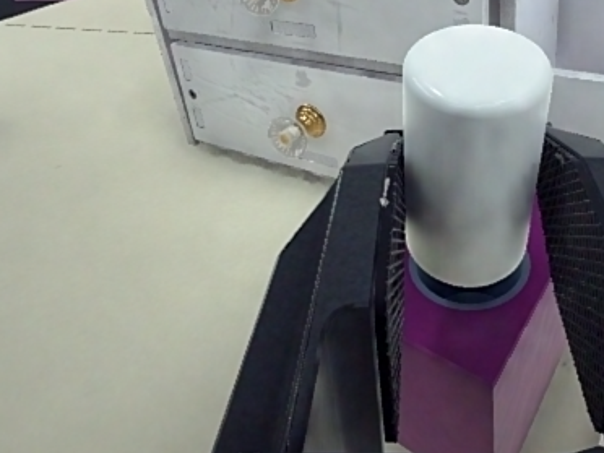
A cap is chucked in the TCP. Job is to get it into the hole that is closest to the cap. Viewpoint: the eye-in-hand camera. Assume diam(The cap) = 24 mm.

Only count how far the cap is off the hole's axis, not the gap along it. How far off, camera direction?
12.0 mm too close to the camera.
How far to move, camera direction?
12.0 mm away from the camera.
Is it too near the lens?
Yes
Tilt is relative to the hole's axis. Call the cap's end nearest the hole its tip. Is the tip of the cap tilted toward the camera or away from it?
away
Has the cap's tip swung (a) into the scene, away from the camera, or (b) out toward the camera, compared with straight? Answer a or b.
a
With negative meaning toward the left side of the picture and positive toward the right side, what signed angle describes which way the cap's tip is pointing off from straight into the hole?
-4°
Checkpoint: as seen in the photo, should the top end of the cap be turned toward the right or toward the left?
left
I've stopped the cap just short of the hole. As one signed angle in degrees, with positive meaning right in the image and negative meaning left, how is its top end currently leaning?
4°
